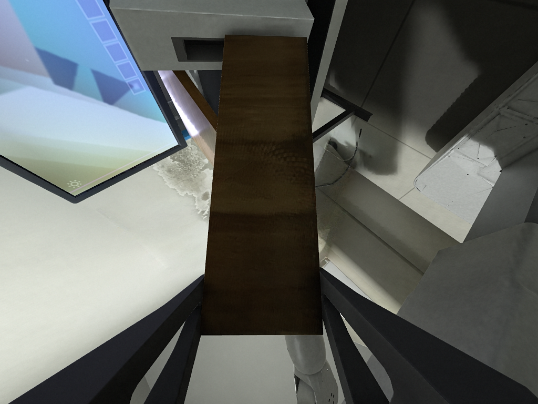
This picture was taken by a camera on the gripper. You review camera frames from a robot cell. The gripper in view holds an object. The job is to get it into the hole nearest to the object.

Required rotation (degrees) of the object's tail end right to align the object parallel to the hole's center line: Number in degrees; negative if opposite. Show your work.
Leading end at [266, 44]
50 mm back along its center line: [265, 95]
If it were straight, that would be at [282, 88]
The difference has a component of 17.7 px left
At about 1.36 px/mm, that's 17.7 / 1.36 = 13.0 mm
Its tail end leans asin(13.0 / 50) = 15° that way, so its leading end points right
Answer: 15
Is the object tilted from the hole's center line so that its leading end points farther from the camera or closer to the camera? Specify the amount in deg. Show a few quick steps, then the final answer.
If it were straight, the object would be seen about 33° from end-on
It's seen about 35° from end-on
Its tail end leans 35 - 33 = 2° farther from the camera, so its leading end points closer to the camera
Answer: Closer, 2°
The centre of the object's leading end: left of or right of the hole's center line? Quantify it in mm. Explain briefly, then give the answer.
Leading end at [266, 44], hole at [225, 50]
Gap along the axis ≈ 10.3 mm
Pushed straight in, it lands at [263, 36]
Its miss has a component of 40.1 px right
Scale that way ≈ 1.19 px/mm
Offset = 40.1 / 1.19 = 33.7 mm
Answer: Right, 33.7 mm
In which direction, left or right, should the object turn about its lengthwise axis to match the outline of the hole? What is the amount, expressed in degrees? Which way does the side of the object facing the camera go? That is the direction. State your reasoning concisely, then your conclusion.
Across its leading end, its midline runs from [226, 43] to [305, 45]
Matched to the hole, that would run from [225, 36] to [303, 51]
So it's rolled about 8° left
Answer: Right, 8°
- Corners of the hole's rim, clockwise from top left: [181, 39], [264, 41], [262, 59], [187, 59]
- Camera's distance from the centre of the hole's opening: 20.3 cm
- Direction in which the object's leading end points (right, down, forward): [0.01, -0.97, 0.23]
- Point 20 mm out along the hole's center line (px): [229, 66]
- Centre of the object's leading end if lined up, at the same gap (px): [227, 58]
